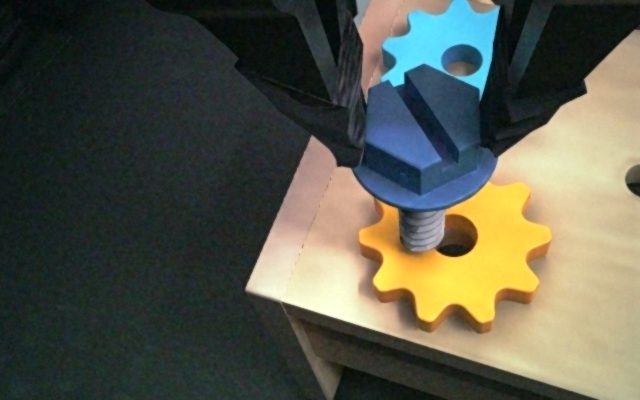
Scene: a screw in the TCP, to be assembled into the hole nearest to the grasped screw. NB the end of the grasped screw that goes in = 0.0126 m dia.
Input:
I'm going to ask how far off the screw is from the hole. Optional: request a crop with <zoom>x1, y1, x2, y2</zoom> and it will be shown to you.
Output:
<zoom>340, 150, 530, 340</zoom>
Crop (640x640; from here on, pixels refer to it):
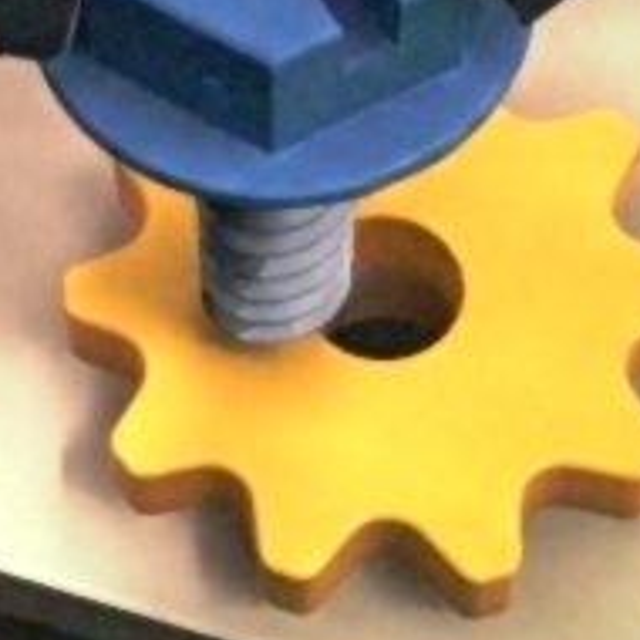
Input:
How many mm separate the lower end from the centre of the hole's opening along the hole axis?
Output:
1.8 mm
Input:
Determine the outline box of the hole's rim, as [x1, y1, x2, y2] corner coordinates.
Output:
[301, 215, 462, 360]
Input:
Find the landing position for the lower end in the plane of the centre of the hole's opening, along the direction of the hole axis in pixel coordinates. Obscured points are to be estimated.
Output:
(268, 301)
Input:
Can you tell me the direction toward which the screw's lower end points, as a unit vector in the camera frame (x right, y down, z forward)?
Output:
[0.12, 0.48, 0.87]
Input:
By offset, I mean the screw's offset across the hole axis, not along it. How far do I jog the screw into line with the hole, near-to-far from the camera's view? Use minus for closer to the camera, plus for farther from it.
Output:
+1.6 mm
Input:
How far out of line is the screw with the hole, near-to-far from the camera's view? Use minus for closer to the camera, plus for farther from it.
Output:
-1.6 mm
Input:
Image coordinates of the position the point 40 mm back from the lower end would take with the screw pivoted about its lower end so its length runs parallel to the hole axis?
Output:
(260, 40)
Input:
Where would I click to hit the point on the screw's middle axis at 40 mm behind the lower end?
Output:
(268, 40)
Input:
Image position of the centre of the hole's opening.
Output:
(381, 286)
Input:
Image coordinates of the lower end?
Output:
(268, 291)
